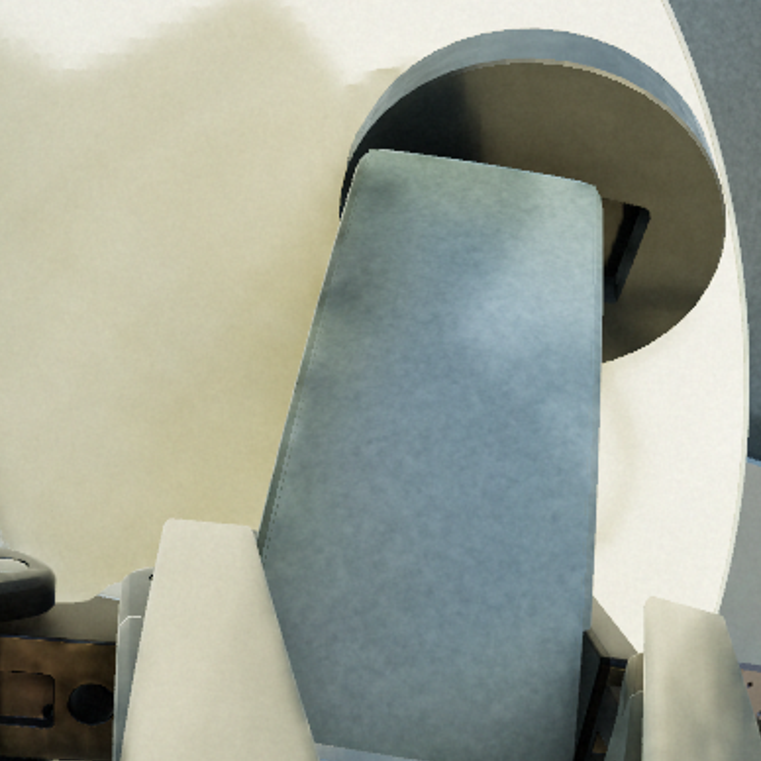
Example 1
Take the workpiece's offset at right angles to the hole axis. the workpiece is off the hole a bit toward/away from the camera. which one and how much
toward, 15.7 mm
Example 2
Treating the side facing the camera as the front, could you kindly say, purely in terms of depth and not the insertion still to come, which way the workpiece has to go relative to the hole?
Toward the back
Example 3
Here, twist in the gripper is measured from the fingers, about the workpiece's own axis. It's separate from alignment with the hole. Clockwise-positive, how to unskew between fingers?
+3°
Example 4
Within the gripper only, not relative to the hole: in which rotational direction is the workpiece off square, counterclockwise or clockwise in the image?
Counterclockwise
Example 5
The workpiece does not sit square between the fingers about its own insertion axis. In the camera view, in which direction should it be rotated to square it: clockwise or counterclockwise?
Clockwise
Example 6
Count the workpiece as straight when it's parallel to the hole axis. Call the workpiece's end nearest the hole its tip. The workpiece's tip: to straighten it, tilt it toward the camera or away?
Away, by 8°.
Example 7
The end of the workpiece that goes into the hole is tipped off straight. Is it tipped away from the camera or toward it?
toward
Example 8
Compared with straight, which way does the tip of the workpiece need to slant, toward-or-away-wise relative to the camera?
Away from the camera
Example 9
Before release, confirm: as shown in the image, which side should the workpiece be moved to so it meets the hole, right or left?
Right
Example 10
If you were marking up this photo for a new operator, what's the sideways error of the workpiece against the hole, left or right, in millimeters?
Left, 13.1 mm
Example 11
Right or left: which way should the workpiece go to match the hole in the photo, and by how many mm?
Right, 13.1 mm
